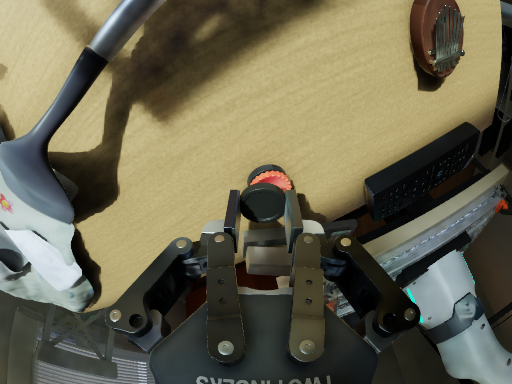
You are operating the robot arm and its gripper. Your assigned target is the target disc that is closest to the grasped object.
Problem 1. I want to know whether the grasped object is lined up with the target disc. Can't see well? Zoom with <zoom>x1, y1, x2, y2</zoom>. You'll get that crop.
<zoom>200, 130, 320, 250</zoom>
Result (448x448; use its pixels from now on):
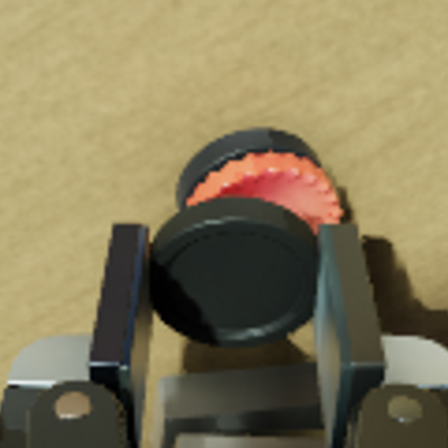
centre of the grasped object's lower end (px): x=235, y=263
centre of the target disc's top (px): x=266, y=232
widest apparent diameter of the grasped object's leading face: 175 px
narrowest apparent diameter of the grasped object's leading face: 129 px
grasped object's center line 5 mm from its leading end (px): x=235, y=283
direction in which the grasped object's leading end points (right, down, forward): [0.02, -0.65, 0.76]
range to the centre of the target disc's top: 16.7 cm
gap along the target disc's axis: 14 mm
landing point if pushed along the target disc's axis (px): x=221, y=212
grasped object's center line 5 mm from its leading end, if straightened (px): x=241, y=283

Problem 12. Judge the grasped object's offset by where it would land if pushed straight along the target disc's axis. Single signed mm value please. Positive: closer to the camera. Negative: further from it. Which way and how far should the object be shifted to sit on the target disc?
-9

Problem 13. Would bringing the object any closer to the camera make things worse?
Yes

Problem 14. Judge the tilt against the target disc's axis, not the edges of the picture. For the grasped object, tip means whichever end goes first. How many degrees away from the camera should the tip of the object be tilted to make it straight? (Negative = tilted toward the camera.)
-6°

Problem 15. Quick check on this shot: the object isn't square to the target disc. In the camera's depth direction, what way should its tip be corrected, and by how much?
Toward the camera, 6°

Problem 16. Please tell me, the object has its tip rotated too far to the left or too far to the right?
Too far to the right.

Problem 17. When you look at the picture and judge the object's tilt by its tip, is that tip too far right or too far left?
The tip is too far right.
